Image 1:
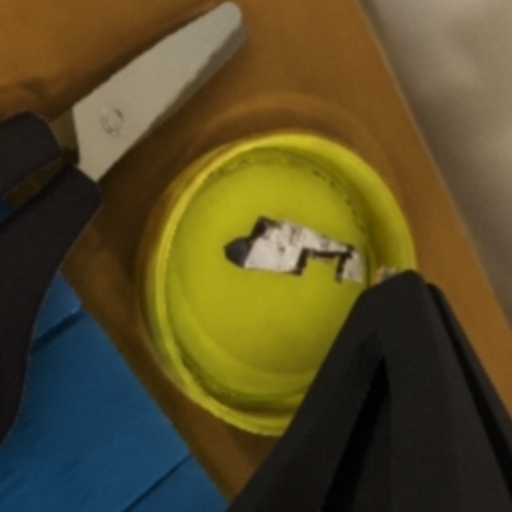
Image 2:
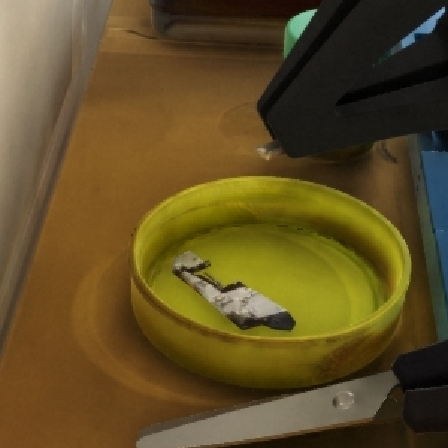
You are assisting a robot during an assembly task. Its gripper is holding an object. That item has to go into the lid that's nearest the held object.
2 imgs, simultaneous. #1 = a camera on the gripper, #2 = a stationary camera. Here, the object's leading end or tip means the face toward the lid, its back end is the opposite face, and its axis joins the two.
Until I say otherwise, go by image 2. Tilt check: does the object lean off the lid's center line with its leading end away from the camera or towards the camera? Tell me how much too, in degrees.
Towards, 1°
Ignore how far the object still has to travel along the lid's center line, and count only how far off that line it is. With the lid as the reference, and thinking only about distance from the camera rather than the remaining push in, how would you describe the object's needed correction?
Further from the camera
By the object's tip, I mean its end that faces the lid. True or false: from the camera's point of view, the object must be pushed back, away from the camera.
True
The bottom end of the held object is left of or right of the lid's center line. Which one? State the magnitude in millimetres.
Left, 1 mm
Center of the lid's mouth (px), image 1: (302, 284)
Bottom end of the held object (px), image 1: (379, 286)
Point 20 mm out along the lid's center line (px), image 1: (352, 290)
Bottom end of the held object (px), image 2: (273, 154)
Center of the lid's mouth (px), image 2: (269, 250)
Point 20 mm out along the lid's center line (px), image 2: (273, 185)
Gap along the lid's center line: 30 mm
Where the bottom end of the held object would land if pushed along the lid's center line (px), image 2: (267, 253)
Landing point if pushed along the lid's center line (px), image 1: (301, 279)
